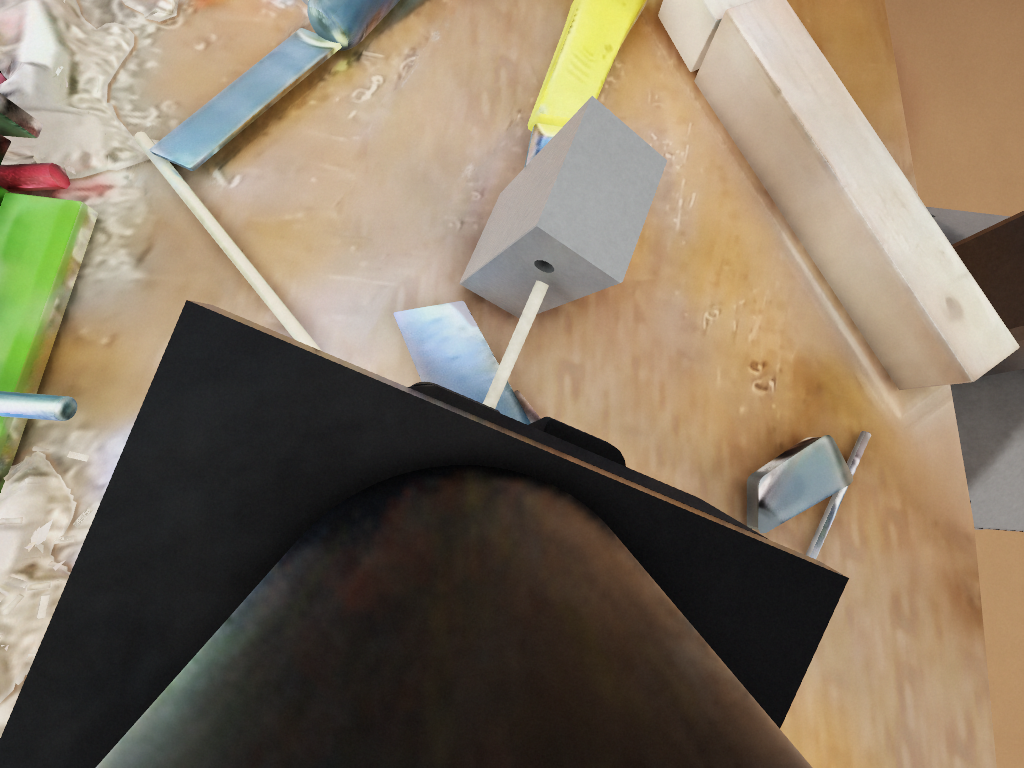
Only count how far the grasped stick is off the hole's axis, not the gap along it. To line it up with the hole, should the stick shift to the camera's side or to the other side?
the camera's side
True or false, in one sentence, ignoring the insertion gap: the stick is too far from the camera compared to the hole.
True, it is too far from the camera.
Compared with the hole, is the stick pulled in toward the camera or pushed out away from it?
Pushed out
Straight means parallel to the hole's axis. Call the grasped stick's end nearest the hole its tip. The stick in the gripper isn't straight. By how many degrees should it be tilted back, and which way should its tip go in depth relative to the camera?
17°, tip away from the camera
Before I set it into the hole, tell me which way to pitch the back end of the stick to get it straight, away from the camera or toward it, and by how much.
Toward the camera by 17°
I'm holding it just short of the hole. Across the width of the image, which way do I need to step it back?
To the left.
